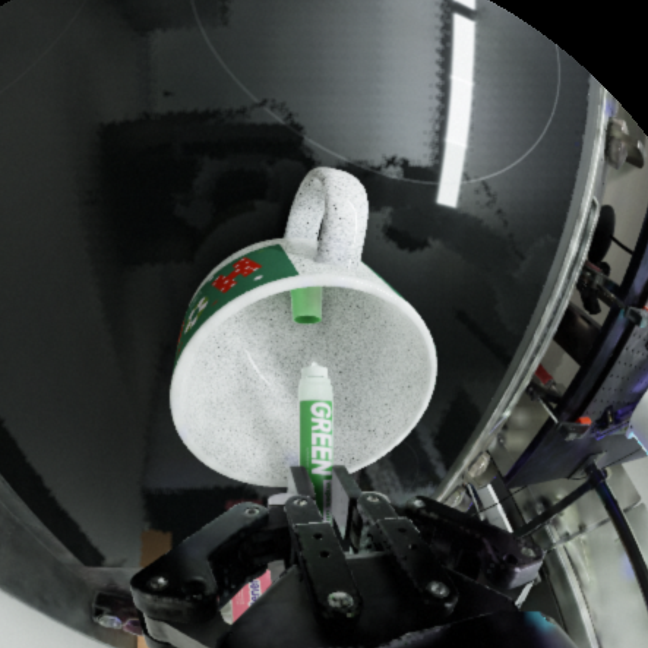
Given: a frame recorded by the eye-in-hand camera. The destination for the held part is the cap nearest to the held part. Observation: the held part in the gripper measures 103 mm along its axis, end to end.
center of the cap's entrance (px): (307, 319)
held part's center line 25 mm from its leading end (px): (315, 409)
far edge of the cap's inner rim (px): (307, 323)
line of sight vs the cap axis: 70.9 deg
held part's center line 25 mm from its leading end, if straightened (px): (314, 409)
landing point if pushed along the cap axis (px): (313, 317)
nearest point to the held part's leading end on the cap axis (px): (307, 363)

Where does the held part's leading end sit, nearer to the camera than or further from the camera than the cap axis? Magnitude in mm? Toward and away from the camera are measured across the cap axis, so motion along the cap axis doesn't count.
Hard to tell from this view: somewhere between 8.0 mm nearer and 3.0 mm further. A closer look or another angle would help.

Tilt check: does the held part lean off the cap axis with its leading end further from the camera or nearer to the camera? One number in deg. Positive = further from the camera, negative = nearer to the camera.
1.5

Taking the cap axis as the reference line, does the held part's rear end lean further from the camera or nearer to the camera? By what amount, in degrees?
1.5 deg nearer
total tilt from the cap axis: 2.1 deg
